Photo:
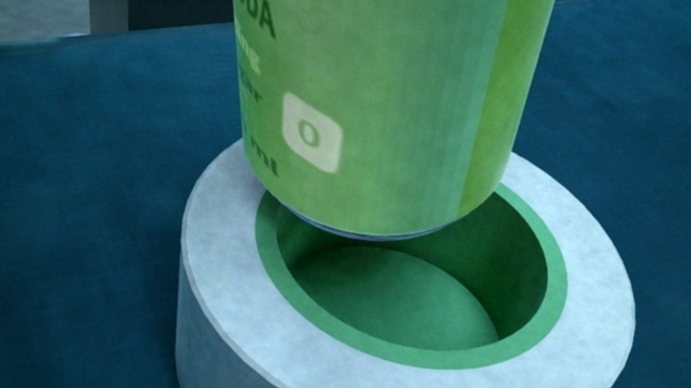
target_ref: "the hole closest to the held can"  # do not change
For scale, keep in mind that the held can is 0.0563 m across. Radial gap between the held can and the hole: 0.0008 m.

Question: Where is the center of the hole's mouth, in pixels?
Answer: (413, 239)
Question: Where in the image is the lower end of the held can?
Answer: (373, 156)
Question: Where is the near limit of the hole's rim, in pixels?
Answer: (389, 342)
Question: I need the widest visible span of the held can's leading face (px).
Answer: 229 px
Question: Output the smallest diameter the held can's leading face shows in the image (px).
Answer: 159 px
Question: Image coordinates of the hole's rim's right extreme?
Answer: (548, 278)
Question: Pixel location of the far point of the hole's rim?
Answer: (431, 161)
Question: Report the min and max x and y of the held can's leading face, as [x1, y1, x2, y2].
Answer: [258, 84, 487, 244]
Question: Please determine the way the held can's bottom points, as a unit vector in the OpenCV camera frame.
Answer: [-0.05, 0.68, 0.73]
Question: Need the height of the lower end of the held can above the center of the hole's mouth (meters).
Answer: 0.007 m
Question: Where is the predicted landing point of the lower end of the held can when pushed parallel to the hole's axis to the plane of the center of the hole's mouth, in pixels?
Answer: (367, 181)
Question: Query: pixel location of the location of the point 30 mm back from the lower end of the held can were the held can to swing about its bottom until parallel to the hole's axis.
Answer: (404, 35)
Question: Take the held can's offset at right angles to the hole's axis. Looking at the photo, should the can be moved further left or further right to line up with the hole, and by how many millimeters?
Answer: Further right, 13 mm
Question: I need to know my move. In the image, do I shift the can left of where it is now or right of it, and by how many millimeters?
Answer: Right of it, 13 mm
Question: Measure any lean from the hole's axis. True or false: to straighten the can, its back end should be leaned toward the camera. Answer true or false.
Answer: false
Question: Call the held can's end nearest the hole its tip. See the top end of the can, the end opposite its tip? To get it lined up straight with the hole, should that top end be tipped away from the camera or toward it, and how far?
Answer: Away from the camera, 8 degrees.
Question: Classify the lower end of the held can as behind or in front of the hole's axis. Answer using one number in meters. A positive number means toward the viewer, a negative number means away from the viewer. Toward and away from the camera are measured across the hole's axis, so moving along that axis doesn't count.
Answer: -0.015
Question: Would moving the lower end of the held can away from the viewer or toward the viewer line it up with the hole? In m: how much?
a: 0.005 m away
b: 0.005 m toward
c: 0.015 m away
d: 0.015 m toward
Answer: d
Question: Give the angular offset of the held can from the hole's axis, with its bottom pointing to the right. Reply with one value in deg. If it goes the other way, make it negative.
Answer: 6
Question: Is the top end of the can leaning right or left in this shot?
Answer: Left.
